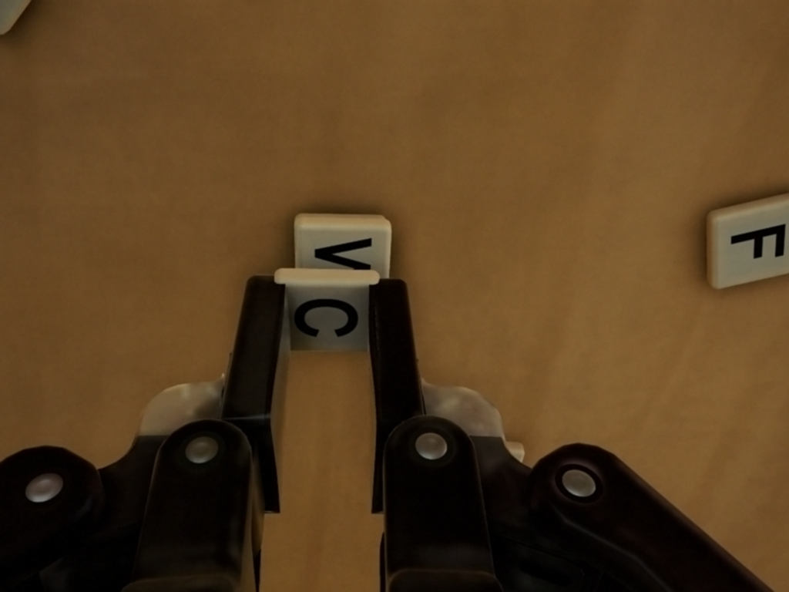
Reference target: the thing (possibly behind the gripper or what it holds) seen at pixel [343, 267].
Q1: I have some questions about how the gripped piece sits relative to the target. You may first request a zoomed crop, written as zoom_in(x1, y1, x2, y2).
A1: zoom_in(190, 170, 440, 420)
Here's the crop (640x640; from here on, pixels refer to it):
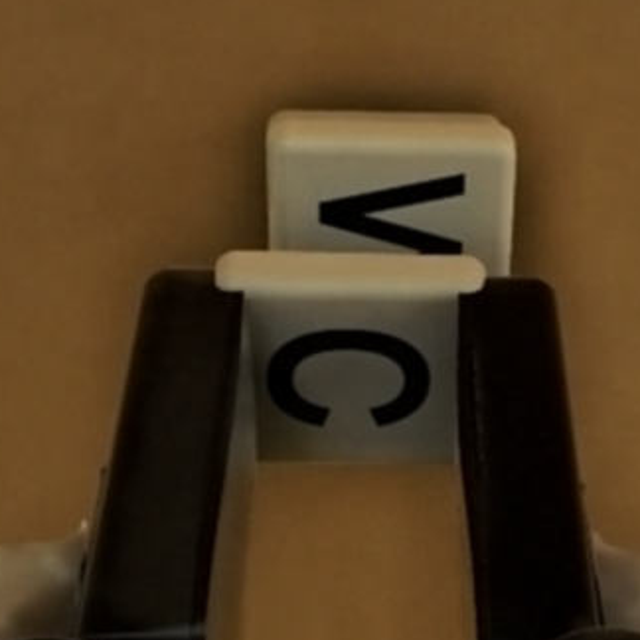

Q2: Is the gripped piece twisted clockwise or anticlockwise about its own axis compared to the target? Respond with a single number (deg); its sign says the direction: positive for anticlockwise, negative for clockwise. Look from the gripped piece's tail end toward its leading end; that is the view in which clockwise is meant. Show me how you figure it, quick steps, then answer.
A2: Across its leading end, its midline runs from (220, 339) to (479, 344)
Matched to the target, that would run from (220, 340) to (479, 343)
So it's rolled about 1° clockwise
Final answer: -1

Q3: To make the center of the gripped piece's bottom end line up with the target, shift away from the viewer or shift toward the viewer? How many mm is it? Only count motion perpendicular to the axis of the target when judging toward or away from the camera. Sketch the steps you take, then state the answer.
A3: Leading end at (350, 341), target at (393, 247)
Gap along the axis ≈ 13.4 mm
Pushed straight on, it lands at (354, 245)
Its miss has a component of 1.2 px toward the viewer
Scale that way ≈ 10.81 px/mm
Offset = 1.2 / 10.81 = 0.1 mm
Final answer: away, 0.1 mm

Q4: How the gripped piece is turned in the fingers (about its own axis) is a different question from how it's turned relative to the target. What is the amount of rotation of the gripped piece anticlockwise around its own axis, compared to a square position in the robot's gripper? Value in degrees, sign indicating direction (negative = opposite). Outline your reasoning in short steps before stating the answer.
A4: Across its leading end, its midline runs from (220, 339) to (479, 344)
Square in the fingers, that would run from (220, 341) to (479, 342)
So it's rolled about 1° clockwise
Final answer: -1

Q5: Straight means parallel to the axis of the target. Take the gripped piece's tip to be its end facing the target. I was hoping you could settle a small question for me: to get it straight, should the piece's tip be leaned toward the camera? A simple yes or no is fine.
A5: No

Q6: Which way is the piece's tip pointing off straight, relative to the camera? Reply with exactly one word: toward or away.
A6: toward
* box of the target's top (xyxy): [270, 139, 518, 347]
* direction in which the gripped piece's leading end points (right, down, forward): [-0.05, -0.70, 0.71]
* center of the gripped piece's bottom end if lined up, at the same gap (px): (392, 344)
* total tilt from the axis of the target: 11°
